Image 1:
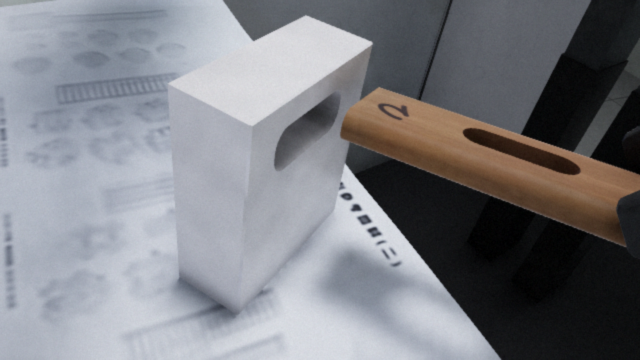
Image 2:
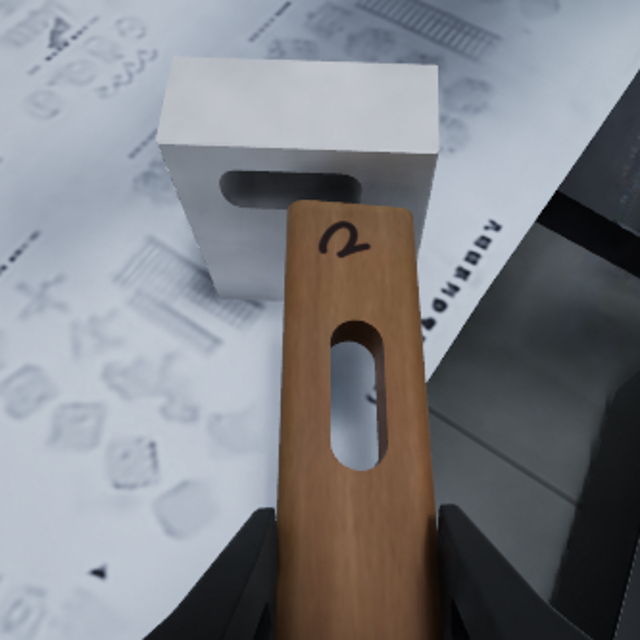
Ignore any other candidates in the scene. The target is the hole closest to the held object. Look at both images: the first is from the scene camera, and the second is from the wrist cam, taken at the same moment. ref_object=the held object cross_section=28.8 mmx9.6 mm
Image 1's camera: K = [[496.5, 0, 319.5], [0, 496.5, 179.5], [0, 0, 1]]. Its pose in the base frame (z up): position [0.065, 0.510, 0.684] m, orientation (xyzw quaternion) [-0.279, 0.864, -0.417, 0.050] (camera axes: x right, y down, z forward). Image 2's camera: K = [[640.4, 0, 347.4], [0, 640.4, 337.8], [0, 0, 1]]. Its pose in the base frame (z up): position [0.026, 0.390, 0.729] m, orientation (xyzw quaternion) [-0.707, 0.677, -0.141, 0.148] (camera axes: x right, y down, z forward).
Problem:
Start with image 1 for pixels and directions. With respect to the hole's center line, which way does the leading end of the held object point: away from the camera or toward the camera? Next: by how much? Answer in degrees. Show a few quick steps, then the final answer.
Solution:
If it were straight, the held object would be seen about 72° from end-on
It's seen about 73° from end-on
Its back end leans 73 - 72 = 1° away from the camera, so its leading end points toward the camera
So: toward, 1°

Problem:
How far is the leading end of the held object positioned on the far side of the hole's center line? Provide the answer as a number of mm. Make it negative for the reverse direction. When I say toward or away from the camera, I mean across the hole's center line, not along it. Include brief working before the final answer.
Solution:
Image 1: leading end at [361, 111], hole at [309, 129]
Image 2: leading end at [350, 217], hole at [291, 191]
Let g be the gap along the axis, d the offset away from image 1's camera, and s the offset downward in image 1
s ≈ -10.9 mm
In image 1 it looks 11.5 mm out along the axis: 0.93 g + 0.38 d + 0.02 s = 11.5
In image 2 it looks 13.8 mm across the axis (right is positive): 0.88 d - 0.47 s = 13.8
Solving: g = 8.6 mm, d = 9.9 mm
So: 9.9

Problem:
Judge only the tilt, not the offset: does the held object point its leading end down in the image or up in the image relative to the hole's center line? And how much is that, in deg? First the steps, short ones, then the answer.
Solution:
Leading end at [361, 111]
50 mm back along its center line: [533, 173]
If it were straight, that would be at [527, 187]
The difference has a component of 15.8 px up in the image
At about 3.88 px/mm, that's 15.8 / 3.88 = 4.1 mm
Its back end leans asin(4.1 / 50) = 5° that way, so its leading end points down in the image
So: down, 5°

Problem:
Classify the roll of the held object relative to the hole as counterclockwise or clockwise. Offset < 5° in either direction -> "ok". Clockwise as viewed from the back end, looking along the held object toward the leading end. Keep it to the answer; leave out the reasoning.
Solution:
clockwise

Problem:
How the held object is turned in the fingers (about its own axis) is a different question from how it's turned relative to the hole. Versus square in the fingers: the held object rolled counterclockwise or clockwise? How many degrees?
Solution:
clockwise, 9°

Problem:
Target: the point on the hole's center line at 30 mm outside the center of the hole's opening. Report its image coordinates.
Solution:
[404, 175]

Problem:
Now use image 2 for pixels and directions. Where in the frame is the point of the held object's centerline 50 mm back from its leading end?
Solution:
[355, 427]

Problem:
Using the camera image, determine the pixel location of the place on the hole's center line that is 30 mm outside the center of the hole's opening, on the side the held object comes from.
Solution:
[280, 304]

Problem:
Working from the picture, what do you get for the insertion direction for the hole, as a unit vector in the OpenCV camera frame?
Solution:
[0.04, -0.92, 0.40]

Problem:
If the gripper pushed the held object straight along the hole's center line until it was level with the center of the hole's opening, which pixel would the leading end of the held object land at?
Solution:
[352, 185]

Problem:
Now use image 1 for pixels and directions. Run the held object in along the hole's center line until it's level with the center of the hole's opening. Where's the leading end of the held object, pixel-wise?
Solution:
[336, 100]

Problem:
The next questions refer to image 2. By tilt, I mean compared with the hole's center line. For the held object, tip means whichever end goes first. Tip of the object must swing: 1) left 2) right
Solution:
2
